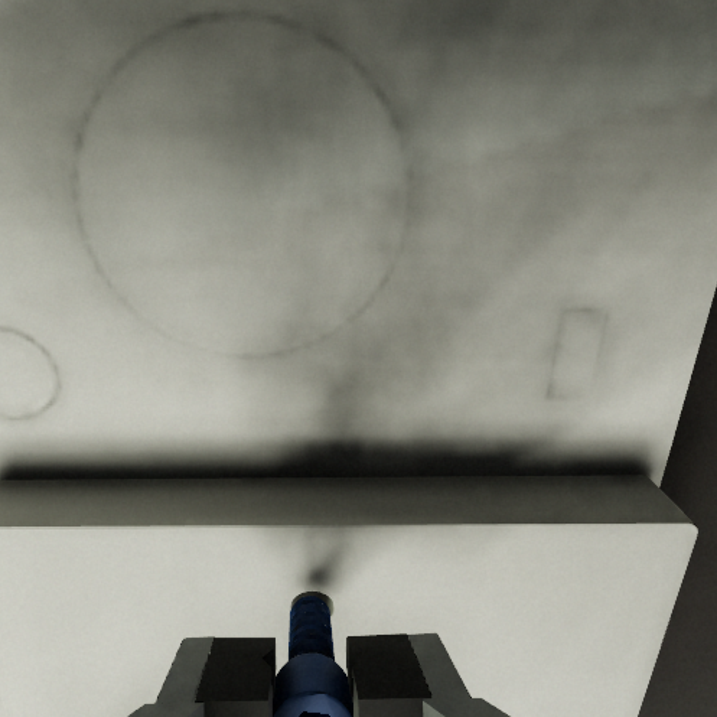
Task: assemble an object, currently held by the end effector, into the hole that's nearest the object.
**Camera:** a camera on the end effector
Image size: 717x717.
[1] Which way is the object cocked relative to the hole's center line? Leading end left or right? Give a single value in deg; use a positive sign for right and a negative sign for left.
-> 0
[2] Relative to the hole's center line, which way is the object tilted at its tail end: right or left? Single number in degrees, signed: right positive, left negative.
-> 0
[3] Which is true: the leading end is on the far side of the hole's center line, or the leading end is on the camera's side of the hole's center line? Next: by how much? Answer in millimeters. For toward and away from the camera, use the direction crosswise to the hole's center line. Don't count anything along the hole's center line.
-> Camera's side, 4.0 mm
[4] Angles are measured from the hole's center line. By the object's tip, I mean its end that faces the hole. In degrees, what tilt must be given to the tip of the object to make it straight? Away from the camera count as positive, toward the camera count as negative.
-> -23°
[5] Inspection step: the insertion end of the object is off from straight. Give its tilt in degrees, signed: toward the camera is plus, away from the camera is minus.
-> -23°
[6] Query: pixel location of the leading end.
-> (309, 615)
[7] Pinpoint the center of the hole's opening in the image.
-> (312, 608)
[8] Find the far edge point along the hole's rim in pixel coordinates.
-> (312, 623)
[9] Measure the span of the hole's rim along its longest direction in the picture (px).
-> 43 px
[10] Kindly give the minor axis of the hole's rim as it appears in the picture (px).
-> 31 px
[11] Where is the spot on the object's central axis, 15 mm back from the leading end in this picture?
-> (310, 669)
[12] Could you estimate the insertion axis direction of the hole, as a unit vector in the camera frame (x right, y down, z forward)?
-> [0.02, -0.33, 0.94]
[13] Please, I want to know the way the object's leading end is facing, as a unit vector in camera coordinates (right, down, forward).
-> [0.01, 0.06, 1.00]
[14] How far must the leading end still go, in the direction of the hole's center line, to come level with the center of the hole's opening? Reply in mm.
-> 4.5 mm
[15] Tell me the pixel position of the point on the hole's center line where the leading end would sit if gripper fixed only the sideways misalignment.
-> (312, 629)
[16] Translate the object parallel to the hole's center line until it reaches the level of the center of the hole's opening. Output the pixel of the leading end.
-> (309, 594)
